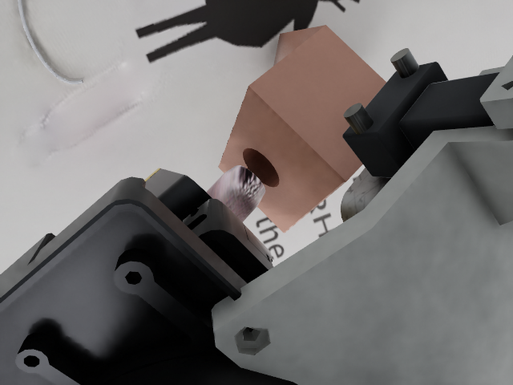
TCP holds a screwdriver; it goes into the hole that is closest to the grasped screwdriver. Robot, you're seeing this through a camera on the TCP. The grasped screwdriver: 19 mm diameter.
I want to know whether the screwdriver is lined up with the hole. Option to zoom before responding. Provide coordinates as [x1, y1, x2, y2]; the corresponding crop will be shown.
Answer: [220, 110, 320, 210]
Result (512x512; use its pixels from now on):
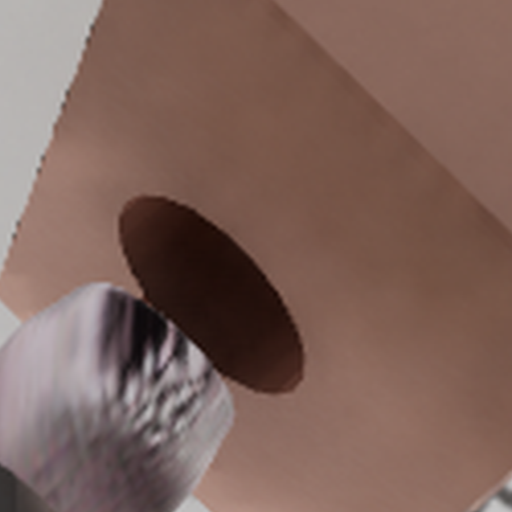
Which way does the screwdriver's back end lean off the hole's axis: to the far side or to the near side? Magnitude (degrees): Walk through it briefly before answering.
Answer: Leading end at (173, 338)
10 mm back along its center line: (89, 427)
If it were straight, that would be at (87, 416)
The difference has a component of 7.3 px to the far side
At about 4.46 px/mm, that's 7.3 / 4.46 = 1.6 mm
Its back end leans asin(1.6 / 10) = 9° that way, so its leading end points to the near side
Final answer: 9° to the far side
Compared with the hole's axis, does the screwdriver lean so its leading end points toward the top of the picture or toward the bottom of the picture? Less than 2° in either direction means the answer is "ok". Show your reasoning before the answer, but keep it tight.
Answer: Leading end at (173, 338)
10 mm back along its center line: (89, 427)
If it were straight, that would be at (87, 416)
The difference has a component of 10.0 px toward the bottom of the picture
At about 12.63 px/mm, that's 10.0 / 12.63 = 0.8 mm
Its back end leans asin(0.8 / 10) = 5° that way, so its leading end points toward the top of the picture
Final answer: up
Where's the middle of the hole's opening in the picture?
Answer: (209, 296)
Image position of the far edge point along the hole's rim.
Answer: (172, 331)
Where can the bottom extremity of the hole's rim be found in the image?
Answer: (294, 390)
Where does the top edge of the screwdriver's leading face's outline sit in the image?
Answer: (102, 271)
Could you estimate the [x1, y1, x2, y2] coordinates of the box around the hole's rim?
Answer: [118, 195, 305, 394]
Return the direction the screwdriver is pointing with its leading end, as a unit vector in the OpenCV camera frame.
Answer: [0.66, -0.72, 0.22]
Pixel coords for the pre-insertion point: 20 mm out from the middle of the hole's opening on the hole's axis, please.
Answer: (37, 452)
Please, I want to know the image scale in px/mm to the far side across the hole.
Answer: 5.2
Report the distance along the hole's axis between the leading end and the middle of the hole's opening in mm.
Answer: 5.0 mm
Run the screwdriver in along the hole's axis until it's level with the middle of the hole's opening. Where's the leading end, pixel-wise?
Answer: (214, 300)
